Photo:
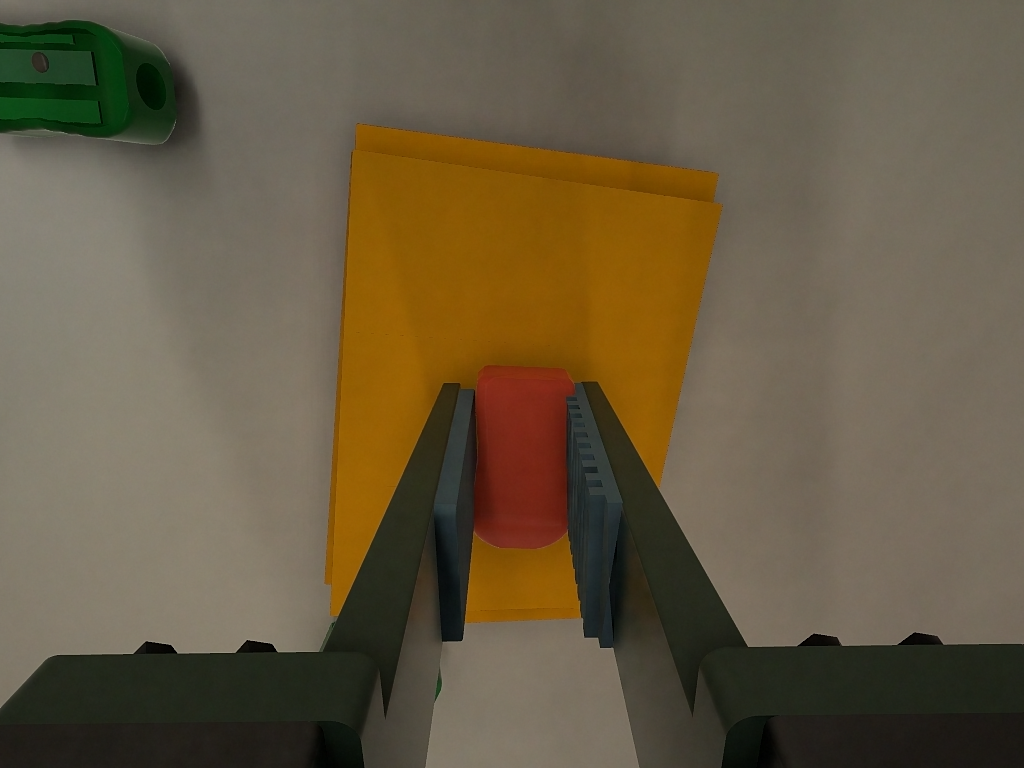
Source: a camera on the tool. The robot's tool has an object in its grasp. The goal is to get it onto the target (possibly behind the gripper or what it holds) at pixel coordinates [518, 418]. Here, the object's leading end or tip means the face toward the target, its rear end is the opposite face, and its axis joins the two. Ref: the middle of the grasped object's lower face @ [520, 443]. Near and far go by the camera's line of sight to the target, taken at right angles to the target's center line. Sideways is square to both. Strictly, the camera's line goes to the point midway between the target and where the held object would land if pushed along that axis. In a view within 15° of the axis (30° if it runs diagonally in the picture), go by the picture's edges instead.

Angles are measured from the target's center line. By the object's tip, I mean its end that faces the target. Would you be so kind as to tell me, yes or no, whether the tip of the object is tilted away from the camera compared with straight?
Yes

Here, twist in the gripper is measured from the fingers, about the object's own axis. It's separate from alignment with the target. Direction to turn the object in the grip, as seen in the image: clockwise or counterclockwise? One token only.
counterclockwise

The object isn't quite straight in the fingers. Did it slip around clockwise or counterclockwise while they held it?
It slipped around clockwise, 3 degrees.

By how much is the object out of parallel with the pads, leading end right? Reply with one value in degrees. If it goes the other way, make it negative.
-1

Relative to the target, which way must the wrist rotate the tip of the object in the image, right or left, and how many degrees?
Left, 9 degrees

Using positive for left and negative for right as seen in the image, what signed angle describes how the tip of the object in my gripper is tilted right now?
-9°

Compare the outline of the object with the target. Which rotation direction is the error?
Counterclockwise

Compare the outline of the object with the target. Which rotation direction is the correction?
Clockwise

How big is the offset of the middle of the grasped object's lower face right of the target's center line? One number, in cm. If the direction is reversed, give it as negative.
-0.2

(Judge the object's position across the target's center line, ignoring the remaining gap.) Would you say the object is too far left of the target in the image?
Yes

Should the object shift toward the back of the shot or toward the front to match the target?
Toward the front

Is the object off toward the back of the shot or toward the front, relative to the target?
Toward the back
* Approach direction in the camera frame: [-0.22, -0.31, 0.93]
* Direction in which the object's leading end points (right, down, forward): [-0.02, -0.29, 0.96]
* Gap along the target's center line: 0.5 cm
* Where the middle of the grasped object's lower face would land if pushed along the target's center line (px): [515, 435]
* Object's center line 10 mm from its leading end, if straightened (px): [531, 464]
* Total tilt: 11°
